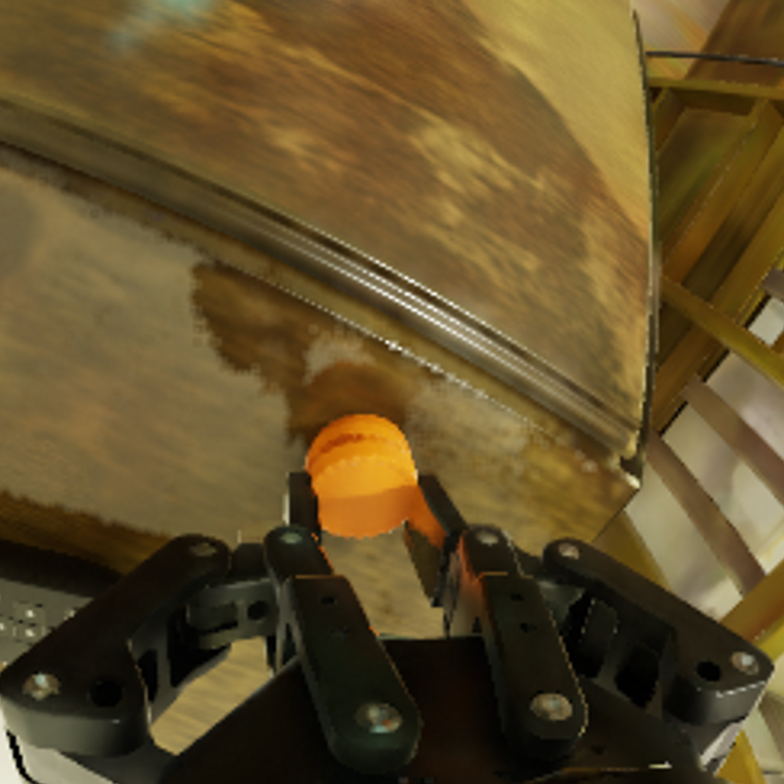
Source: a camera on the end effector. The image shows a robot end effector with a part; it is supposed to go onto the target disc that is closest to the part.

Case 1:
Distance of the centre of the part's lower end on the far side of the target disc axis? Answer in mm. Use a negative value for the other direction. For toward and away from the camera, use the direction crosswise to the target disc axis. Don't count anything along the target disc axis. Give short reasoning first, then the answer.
Leading end at (361, 483), target disc at (358, 479)
Gap along the axis ≈ 7.6 mm
Pushed straight on, it lands at (358, 468)
Its miss has a component of 10.5 px towards the camera
Scale that way ≈ 2.8 px/mm
Offset = 10.5 / 2.8 = 3.8 mm
Answer: -3.8
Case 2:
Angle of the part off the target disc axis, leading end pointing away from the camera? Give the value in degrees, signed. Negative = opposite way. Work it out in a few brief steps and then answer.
Leading end at (361, 483)
10 mm back along its center line: (364, 508)
If it were straight, that would be at (364, 504)
The difference has a component of 4.3 px away from the camera
At about 2.93 px/mm, that's 4.3 / 2.93 = 1.5 mm
Its rear end leans asin(1.5 / 10) = 9° that way, so its leading end points towards the camera
Answer: -9
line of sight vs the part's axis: 44°
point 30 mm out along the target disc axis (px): (369, 545)
